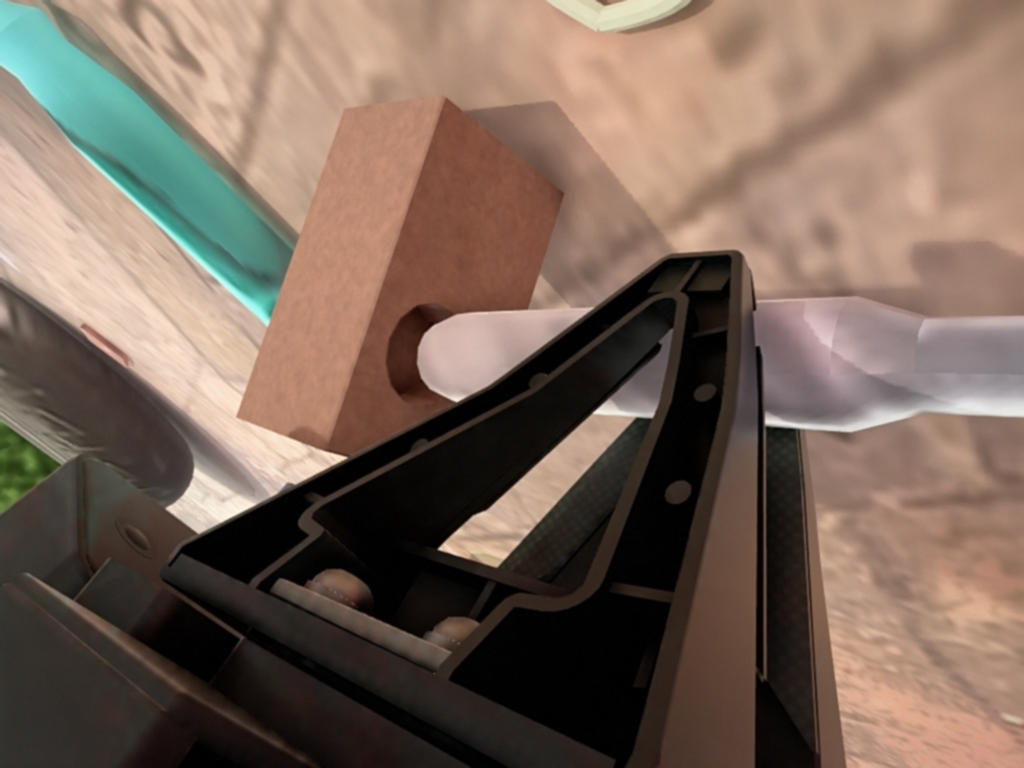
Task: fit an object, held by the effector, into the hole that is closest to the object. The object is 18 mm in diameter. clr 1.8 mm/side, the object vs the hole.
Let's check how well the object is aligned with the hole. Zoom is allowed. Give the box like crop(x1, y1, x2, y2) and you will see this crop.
crop(310, 260, 510, 460)
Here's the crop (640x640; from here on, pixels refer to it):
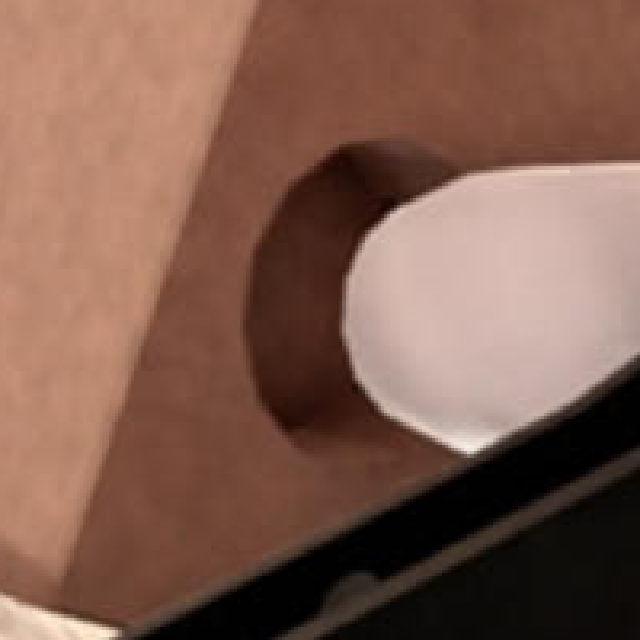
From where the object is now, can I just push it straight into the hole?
Not yet. Swing the object's back end 7° down in the image, pivoting on its leading end. Then slide it straight in.
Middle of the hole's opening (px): (376, 303)
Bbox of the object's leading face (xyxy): [338, 198, 508, 430]
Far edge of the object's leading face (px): (509, 331)
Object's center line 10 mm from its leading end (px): (541, 316)
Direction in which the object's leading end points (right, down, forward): [-0.75, -0.03, 0.66]
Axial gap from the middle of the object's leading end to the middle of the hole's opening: 5 mm
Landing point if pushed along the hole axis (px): (370, 303)
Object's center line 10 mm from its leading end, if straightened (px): (538, 337)
